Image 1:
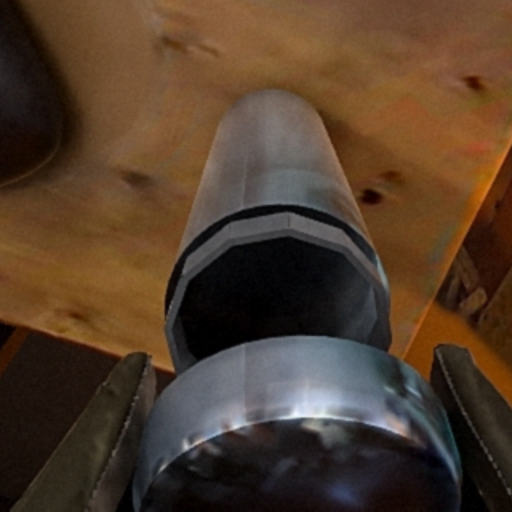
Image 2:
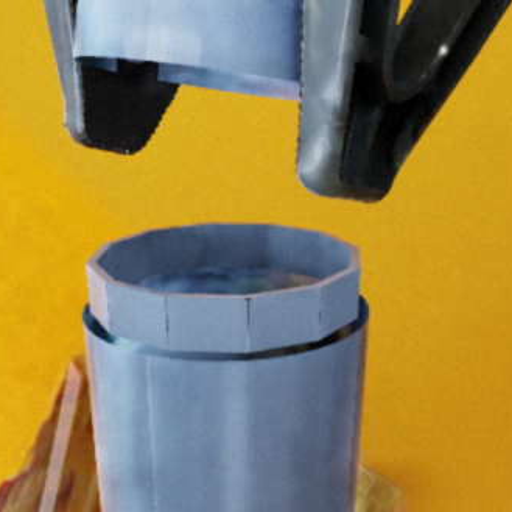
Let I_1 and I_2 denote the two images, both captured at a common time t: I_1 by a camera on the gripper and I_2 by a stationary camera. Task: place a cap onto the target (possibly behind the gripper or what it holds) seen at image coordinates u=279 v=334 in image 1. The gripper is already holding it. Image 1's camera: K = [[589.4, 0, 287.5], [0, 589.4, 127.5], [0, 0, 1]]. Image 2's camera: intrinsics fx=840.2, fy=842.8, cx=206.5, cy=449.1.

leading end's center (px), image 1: [295, 448]
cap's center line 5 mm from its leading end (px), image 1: [297, 481]
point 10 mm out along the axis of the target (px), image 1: [280, 368]
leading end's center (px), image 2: [231, 84]
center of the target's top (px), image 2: [224, 254]
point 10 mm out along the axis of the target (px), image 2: [223, 188]
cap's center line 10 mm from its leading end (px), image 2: [241, 7]
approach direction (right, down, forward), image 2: [0.02, 0.88, 0.48]
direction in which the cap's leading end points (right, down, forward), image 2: [-0.14, 0.93, 0.34]
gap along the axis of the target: 24 mm
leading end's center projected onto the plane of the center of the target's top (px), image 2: [232, 248]
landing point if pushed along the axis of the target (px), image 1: [289, 350]
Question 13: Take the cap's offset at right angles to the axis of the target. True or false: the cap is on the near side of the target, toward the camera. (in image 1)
False
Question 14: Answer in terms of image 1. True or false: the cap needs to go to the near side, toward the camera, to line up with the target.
True
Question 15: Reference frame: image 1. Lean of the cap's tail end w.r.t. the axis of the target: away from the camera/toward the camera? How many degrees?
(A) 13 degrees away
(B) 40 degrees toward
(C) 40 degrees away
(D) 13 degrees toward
A
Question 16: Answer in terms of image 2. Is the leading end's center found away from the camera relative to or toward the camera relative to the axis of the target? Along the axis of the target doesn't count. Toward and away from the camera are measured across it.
away
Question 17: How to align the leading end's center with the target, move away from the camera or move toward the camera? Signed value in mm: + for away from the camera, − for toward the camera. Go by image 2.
-4
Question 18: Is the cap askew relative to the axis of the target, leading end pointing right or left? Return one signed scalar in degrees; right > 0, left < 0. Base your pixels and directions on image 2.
-9
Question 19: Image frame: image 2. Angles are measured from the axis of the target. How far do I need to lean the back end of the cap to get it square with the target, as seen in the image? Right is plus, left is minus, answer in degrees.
-9°
